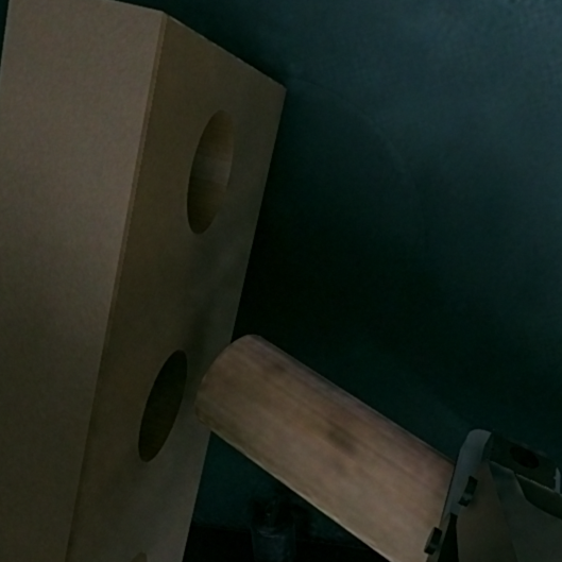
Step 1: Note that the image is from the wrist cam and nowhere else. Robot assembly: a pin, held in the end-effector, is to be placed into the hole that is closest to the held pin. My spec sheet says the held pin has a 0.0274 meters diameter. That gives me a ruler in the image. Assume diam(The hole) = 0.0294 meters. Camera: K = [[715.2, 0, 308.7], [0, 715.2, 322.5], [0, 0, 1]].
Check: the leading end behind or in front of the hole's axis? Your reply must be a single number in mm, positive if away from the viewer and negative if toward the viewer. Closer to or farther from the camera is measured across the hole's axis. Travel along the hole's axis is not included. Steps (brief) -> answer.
Leading end at (227, 377), hole at (164, 405)
Gap along the axis ≈ 11.6 mm
Pushed straight in, it lands at (187, 365)
Its miss has a component of 9.5 px away from the viewer
Scale that way ≈ 1.06 px/mm
Offset = 9.5 / 1.06 = 9.0 mm
=> 9.0
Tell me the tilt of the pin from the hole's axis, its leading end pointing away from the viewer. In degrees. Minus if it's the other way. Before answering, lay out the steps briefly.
If it were straight, the pin would be seen about 78° from end-on
It's seen about 66° from end-on
Its tail end leans 78 - 66 = 12° toward the viewer, so its leading end points away from the viewer
=> 12
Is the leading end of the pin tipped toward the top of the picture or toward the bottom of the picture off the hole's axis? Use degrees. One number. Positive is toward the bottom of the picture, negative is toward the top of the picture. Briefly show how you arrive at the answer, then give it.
Leading end at (227, 377)
50 mm back along its center line: (384, 484)
If it were straight, that would be at (411, 430)
The difference has a component of 59.0 px toward the bottom of the picture
At about 4.07 px/mm, that's 59.0 / 4.07 = 14.5 mm
Its tail end leans asin(14.5 / 50) = 17° that way, so its leading end points toward the top of the picture
=> -17
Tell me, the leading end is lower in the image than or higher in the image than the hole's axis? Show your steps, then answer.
Leading end at (227, 377), hole at (164, 405)
Gap along the axis ≈ 11.6 mm
Pushed straight in, it lands at (187, 365)
Its miss has a component of 45.2 px toward the top of the picture
Scale that way ≈ 3.88 px/mm
Offset = 45.2 / 3.88 = 11.6 mm
=> higher
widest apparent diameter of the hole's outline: 118 px
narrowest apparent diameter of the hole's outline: 33 px
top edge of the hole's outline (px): (182, 349)
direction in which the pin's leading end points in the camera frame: [-0.79, -0.49, 0.36]
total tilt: 21°
